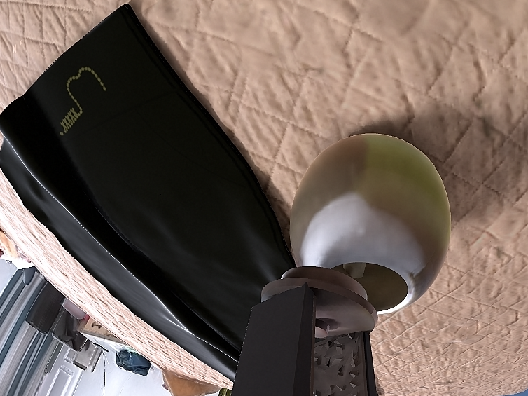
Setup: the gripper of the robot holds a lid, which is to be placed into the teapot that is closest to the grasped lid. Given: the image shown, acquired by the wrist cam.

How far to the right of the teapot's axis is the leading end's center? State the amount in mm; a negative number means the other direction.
-16.7

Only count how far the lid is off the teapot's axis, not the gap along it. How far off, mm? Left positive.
16.7 mm

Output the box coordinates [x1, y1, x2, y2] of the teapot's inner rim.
[320, 262, 407, 311]

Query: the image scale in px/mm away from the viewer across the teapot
1.2

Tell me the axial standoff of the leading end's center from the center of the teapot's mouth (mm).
11.5 mm

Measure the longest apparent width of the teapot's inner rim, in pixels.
88 px

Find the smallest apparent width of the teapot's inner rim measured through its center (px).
49 px

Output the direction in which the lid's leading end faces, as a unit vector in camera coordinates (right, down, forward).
[0.21, -0.71, 0.67]

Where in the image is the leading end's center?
[323, 292]

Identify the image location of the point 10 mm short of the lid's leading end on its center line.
[317, 314]

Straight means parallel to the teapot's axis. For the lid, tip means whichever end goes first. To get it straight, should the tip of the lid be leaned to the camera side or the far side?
Lean it 3° to the far side.

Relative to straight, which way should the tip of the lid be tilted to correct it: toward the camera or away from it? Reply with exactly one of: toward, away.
away

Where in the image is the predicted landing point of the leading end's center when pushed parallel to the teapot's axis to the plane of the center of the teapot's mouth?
[328, 269]

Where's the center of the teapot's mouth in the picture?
[363, 290]

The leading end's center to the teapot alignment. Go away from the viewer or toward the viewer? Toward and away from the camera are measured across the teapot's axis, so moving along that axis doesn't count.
Away

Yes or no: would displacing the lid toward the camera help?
No

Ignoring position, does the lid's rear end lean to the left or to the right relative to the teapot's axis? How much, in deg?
Left, 2°

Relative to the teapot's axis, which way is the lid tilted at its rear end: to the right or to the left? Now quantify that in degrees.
Left, 2°
